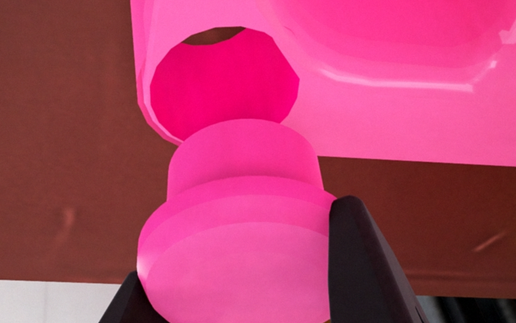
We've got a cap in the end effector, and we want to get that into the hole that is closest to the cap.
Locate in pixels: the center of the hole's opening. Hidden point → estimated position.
(224, 91)

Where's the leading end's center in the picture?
(243, 174)

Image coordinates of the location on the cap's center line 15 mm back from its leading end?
(249, 257)

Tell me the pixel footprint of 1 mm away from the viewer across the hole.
5.0

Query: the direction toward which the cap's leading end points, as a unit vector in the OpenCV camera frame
[-0.01, -0.76, 0.65]

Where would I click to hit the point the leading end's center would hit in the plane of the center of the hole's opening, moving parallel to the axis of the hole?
(228, 107)

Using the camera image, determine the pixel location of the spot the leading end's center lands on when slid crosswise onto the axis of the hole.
(239, 159)

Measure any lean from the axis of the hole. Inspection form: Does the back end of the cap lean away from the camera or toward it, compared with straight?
The back end leans 2° away from the camera.

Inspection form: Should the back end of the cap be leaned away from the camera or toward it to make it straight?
The back end should be leaned 2° toward the camera.

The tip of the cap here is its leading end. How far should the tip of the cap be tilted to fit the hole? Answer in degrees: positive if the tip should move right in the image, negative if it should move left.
-6°

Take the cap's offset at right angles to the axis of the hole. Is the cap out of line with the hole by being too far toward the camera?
No

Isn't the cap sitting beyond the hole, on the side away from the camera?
Yes
